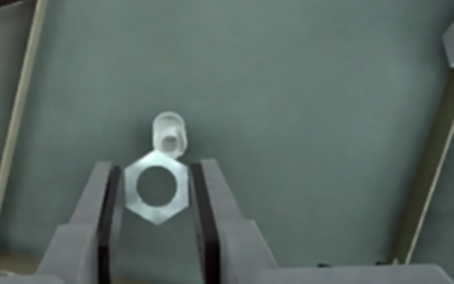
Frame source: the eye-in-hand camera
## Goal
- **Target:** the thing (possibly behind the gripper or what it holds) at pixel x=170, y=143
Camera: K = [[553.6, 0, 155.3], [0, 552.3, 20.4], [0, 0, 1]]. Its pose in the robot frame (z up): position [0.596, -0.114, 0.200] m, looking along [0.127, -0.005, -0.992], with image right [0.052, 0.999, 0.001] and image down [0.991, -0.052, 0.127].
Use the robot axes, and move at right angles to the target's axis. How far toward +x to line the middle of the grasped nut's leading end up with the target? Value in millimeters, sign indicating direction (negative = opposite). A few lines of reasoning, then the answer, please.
Move to the right ≈ 4.5 mm, along [0.01, 1.00, 0.00]
Move away from the viewer ≈ -1.8 mm, along [1.00, -0.01, 0.00]
x: 4.5 × 0.01 + -1.8 × 1.0 = -1.8 mm
Final answer: -1.8
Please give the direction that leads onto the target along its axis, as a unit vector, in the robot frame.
[0.00, 0.00, -1.00]
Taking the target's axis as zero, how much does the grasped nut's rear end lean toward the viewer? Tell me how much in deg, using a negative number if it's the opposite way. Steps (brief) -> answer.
If it were straight, the grasped nut would be seen about 24° from end-on
It's seen about 5° from end-on
Its rear end leans 24 - 5 = 19° toward the viewer, so its leading end points away from the viewer
Final answer: 19
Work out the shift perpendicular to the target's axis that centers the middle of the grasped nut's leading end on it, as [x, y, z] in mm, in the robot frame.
[-1.7, 4.5, 0.0]
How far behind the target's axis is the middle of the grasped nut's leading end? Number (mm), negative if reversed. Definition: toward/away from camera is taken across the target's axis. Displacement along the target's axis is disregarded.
1.8
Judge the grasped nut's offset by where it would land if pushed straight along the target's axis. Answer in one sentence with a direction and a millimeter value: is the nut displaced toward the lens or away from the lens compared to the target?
It is displaced 1.8 mm away from the lens.
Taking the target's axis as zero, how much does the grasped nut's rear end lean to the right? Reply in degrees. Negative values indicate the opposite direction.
0
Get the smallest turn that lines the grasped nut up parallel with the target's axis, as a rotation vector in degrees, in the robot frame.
[0, 19, 0]
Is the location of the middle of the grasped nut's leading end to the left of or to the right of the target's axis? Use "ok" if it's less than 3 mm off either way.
Left
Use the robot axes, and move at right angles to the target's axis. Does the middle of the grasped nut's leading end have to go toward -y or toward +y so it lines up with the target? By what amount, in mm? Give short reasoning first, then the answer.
Move to the right ≈ 4.5 mm, along [0.01, 1.00, 0.00]
Move away from the viewer ≈ -1.8 mm, along [1.00, -0.01, 0.00]
y: 4.5 × 1.0 + -1.8 × -0.01 = 4.5 mm
Final answer: +y, 4.5 mm
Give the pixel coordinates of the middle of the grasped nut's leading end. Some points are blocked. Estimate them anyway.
[156, 185]
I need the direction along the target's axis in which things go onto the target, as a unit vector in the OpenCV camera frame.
[0.00, -0.13, 0.99]
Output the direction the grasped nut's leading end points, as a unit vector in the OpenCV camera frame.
[0.02, 0.21, 0.98]
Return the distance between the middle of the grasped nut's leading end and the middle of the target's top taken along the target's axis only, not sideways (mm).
28.0 mm
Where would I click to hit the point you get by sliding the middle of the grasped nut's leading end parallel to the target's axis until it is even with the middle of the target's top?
[156, 149]
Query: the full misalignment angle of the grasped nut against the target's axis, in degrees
19°
